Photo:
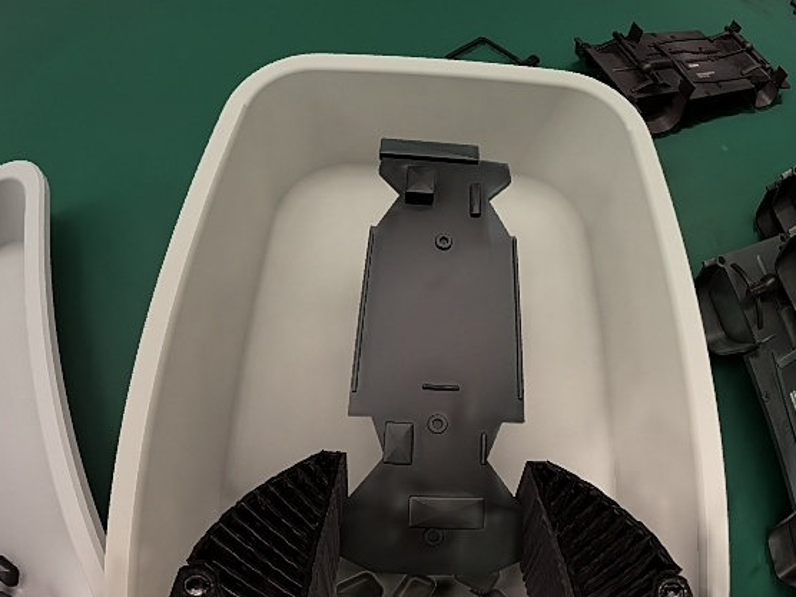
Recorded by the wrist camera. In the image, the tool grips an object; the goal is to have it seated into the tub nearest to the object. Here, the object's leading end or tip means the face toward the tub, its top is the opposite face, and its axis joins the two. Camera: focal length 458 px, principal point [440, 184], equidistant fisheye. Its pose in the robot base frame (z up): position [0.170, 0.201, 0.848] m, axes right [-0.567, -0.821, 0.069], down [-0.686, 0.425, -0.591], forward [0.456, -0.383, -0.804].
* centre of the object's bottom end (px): [439, 335]
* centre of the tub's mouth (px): [431, 362]
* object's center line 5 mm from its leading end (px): [441, 330]
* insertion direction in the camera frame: [-0.07, 0.59, 0.80]
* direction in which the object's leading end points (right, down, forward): [-0.09, 0.58, 0.81]
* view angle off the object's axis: 17°
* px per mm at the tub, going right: 3.5
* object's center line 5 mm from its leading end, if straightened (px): [440, 330]
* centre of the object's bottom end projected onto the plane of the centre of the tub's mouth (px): [438, 339]

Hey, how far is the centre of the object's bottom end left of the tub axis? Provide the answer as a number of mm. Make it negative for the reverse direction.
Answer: -0.5

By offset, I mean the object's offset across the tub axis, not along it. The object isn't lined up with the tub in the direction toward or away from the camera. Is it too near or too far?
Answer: Too far

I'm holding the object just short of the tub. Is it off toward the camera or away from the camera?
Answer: It's off away from the camera.

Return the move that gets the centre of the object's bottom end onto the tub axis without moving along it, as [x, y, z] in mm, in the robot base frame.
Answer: [-4.6, 5.6, 0.0]

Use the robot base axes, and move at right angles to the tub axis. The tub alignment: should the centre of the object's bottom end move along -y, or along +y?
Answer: +y

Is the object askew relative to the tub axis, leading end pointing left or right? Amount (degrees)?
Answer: left, 1°

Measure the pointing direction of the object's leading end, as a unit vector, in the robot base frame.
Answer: [0.02, 0.01, -1.00]

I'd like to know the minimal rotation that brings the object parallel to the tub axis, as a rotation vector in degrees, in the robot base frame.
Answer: [-1, 1, 0]
